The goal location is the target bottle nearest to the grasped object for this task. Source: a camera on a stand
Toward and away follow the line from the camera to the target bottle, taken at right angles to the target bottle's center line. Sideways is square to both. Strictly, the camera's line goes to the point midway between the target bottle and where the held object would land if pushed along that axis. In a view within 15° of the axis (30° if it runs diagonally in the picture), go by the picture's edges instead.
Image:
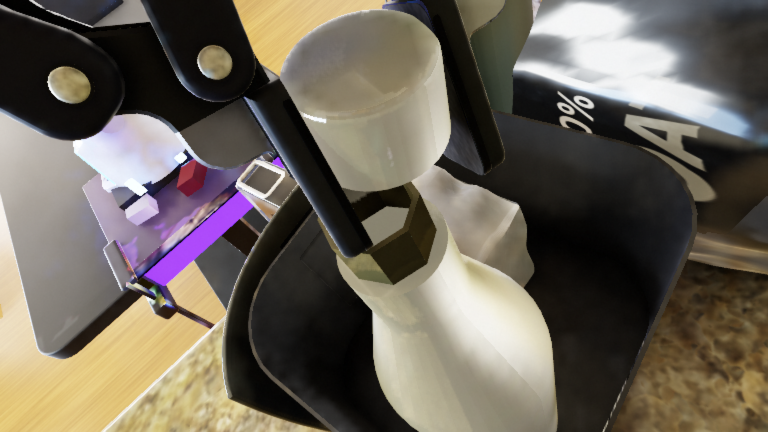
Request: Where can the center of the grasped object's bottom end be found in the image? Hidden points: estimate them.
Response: (378, 133)
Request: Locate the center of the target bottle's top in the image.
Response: (367, 206)
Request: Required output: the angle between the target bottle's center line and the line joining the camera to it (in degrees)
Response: 39.8°
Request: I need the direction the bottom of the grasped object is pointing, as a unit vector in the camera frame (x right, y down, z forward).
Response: [0.19, 0.53, 0.82]
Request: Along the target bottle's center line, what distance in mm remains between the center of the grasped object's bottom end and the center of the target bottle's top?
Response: 13.3 mm
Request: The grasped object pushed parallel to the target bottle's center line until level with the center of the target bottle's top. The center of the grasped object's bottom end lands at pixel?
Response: (397, 170)
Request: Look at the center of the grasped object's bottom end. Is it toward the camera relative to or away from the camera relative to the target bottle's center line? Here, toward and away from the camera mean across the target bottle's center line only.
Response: away
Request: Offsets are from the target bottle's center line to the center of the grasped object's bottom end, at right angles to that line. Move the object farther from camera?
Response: No
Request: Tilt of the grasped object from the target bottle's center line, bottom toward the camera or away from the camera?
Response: away
